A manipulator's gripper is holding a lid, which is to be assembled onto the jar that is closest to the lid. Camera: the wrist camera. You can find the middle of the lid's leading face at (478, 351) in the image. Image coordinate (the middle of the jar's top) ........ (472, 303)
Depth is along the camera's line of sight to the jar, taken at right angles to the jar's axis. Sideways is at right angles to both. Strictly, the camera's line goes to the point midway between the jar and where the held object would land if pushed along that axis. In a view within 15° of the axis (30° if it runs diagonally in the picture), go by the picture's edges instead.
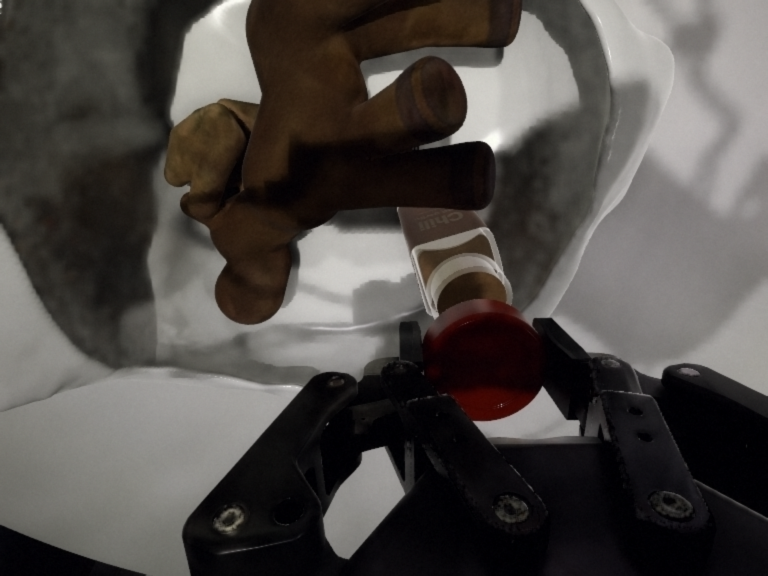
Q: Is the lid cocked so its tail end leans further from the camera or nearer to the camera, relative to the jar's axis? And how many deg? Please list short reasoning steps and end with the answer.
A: Leading end at (478, 351)
10 mm back along its center line: (483, 364)
If it were straight, that would be at (485, 368)
The difference has a component of 4.3 px nearer to the camera
At about 2.06 px/mm, that's 4.3 / 2.06 = 2.1 mm
Its tail end leans asin(2.1 / 10) = 12° that way, so its leading end points further from the camera
Final answer: 12° nearer
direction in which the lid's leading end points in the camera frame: [0.02, -0.31, 0.95]
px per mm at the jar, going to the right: 2.2
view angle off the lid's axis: 29°
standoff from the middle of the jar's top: 35.8 mm
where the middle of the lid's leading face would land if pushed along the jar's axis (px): (457, 303)
